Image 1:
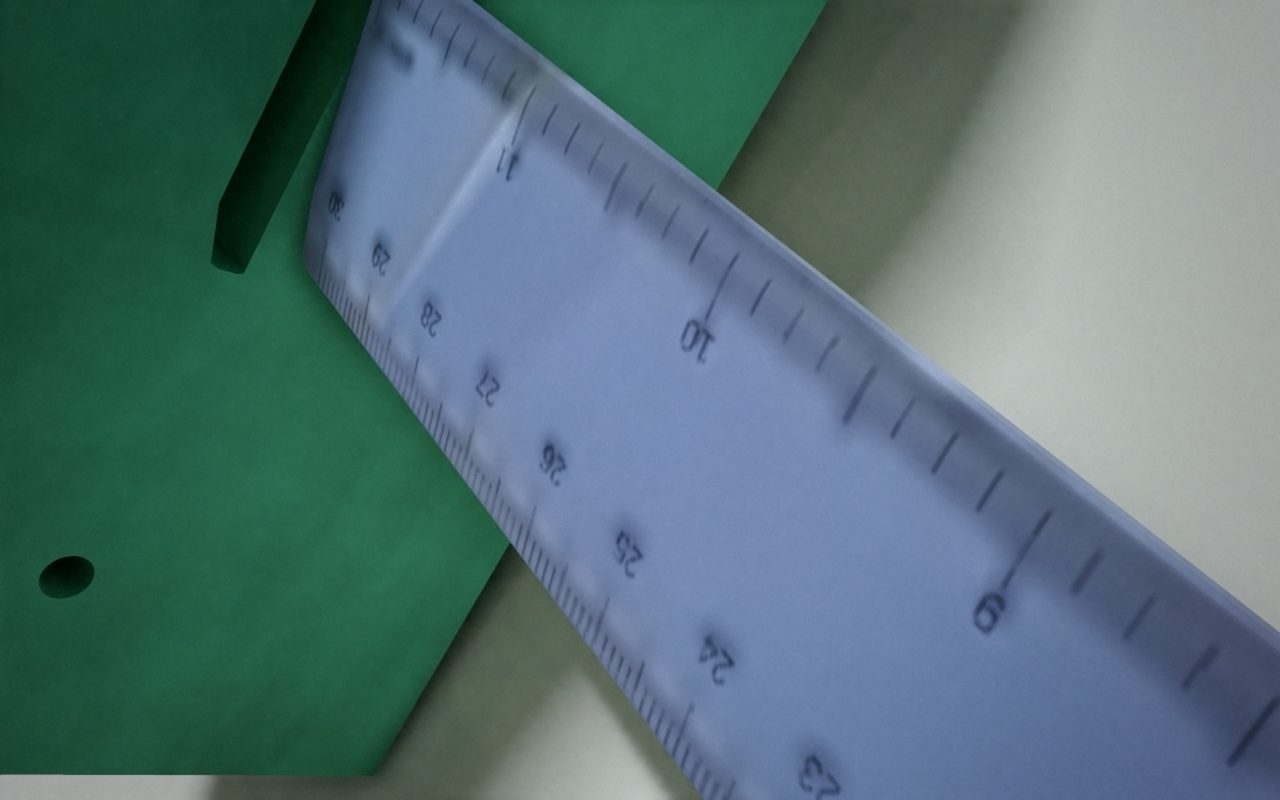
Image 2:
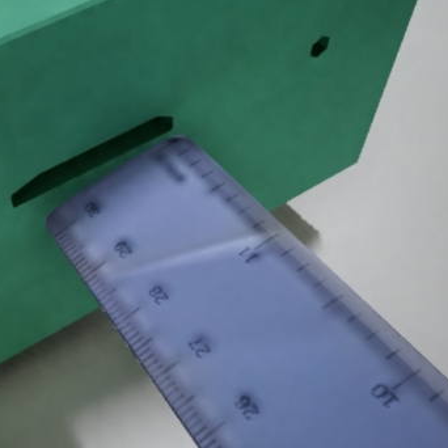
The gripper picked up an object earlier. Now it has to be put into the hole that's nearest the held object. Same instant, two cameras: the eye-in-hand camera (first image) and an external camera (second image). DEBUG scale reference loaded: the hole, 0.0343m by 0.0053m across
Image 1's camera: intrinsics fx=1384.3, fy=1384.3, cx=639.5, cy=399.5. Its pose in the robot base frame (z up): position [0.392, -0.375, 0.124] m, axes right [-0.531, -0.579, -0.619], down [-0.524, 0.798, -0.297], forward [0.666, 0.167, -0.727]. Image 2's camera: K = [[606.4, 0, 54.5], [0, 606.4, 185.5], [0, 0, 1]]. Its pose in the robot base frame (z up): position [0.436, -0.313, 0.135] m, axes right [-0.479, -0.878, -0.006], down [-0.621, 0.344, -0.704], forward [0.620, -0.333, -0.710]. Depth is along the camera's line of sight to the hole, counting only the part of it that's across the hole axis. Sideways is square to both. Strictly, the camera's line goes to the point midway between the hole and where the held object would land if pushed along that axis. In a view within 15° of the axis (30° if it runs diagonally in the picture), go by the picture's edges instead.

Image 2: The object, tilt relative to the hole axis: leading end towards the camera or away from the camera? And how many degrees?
away, 1°
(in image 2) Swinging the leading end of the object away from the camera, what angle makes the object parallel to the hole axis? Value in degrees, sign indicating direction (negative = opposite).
-1
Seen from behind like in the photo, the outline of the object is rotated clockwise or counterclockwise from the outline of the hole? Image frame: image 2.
counterclockwise
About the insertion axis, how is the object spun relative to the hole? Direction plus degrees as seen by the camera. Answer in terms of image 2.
CCW 11°
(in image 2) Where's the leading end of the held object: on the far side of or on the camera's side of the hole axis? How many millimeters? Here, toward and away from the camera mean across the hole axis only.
far side, 4 mm
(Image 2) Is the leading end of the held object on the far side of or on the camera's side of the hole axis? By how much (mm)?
far side, 4 mm
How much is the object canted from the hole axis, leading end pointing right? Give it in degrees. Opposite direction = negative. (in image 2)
0
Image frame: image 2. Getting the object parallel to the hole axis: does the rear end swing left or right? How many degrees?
0°
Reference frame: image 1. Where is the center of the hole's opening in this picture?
[297, 104]
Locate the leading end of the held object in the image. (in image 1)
[343, 112]
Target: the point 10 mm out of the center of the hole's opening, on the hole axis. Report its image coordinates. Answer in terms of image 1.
[340, 150]
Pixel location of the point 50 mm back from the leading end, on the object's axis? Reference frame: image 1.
[625, 412]
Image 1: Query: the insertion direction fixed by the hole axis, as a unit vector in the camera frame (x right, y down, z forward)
[-0.53, -0.52, 0.67]
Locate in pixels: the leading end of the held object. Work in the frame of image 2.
[108, 173]
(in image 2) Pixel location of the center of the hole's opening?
[95, 157]
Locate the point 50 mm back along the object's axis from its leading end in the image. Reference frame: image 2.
[308, 404]
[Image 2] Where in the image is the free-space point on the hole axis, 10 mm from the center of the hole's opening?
[125, 192]
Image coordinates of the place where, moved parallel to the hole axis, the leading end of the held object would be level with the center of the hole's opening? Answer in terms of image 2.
[102, 166]
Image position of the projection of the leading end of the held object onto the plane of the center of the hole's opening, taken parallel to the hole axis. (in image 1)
[334, 103]
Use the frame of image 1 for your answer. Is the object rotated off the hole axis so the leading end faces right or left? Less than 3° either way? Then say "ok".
ok
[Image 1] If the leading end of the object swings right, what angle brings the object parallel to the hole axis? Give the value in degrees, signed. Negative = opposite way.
-1
